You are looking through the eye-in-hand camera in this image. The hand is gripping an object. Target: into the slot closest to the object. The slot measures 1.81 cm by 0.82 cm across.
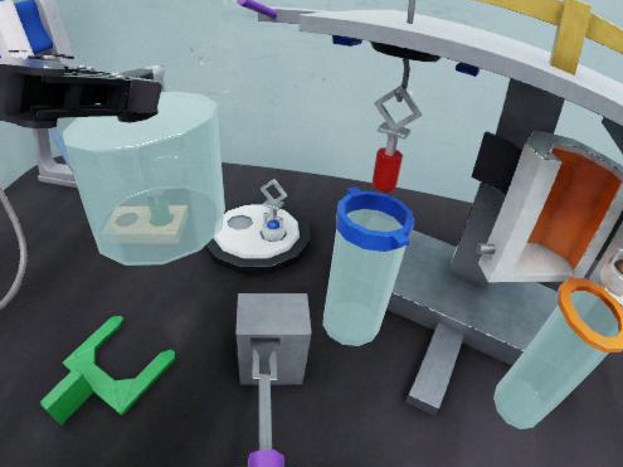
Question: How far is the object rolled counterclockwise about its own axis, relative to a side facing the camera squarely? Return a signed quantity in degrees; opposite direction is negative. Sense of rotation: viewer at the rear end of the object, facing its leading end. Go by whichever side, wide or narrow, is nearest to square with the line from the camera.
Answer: -8
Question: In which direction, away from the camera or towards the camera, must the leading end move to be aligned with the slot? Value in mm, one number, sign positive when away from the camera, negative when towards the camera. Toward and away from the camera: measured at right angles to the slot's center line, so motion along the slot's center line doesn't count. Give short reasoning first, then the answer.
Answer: Leading end at (263, 352), slot at (265, 341)
Gap along the axis ≈ 6.7 mm
Pushed straight in, it lands at (263, 343)
Its miss has a component of 1.3 px away from the camera
Scale that way ≈ 0.98 px/mm
Offset = 1.3 / 0.98 = 1.3 mm
Final answer: -1.3
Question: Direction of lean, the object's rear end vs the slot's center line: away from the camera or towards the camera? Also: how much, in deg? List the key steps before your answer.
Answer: Leading end at (263, 352)
50 mm back along its center line: (265, 423)
If it were straight, that would be at (264, 430)
The difference has a component of 5.5 px towards the camera
At about 0.76 px/mm, that's 5.5 / 0.76 = 7.2 mm
Its rear end leans asin(7.2 / 50) = 8° that way, so its leading end points away from the camera
Final answer: 8° towards
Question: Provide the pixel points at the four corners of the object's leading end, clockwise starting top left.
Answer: (252, 348), (276, 350), (275, 355), (251, 353)
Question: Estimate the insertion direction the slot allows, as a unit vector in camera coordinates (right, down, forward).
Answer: [-0.02, -0.70, 0.71]
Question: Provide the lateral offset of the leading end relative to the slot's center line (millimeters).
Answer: 1.6
